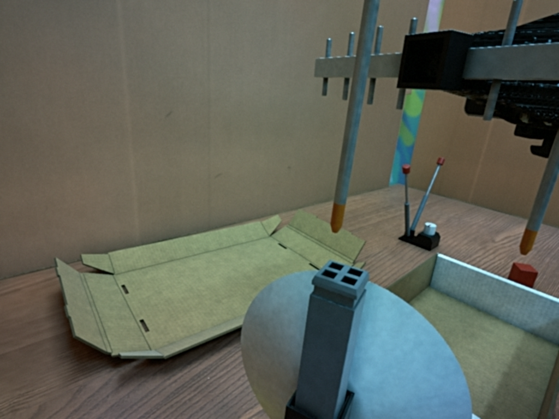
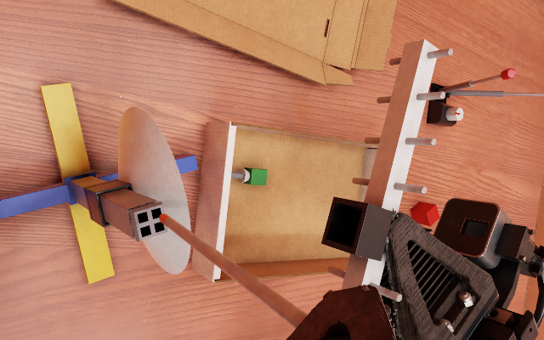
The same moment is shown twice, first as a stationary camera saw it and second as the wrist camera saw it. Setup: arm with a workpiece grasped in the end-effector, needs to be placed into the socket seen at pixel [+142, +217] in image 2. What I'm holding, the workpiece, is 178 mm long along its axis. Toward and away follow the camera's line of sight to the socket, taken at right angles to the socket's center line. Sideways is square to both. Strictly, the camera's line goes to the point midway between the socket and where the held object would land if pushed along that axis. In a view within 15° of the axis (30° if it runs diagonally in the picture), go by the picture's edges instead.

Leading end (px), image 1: (334, 232)
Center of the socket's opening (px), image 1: (329, 274)
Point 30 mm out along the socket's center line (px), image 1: (338, 208)
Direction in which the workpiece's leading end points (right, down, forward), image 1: [-0.07, 0.91, 0.40]
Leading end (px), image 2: (161, 216)
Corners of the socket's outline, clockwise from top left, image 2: (136, 214), (146, 211), (148, 220), (138, 223)
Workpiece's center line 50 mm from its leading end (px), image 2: (192, 239)
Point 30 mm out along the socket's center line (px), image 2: (159, 227)
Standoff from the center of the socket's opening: 17.0 mm
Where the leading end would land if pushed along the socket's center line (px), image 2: (152, 211)
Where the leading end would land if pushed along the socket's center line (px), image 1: (329, 266)

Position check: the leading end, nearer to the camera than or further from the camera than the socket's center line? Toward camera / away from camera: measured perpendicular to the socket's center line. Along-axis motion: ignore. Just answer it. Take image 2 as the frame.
Further

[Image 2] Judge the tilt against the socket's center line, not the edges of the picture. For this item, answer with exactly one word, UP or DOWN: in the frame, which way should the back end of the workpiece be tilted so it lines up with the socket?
UP

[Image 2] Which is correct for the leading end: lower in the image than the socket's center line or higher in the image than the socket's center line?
Higher

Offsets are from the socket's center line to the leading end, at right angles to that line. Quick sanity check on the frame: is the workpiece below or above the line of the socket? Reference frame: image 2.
Above

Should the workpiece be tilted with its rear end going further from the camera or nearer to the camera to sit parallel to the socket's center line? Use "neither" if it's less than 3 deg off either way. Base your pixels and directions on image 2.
neither

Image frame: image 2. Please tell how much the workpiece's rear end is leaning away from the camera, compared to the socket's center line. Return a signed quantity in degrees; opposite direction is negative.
-1
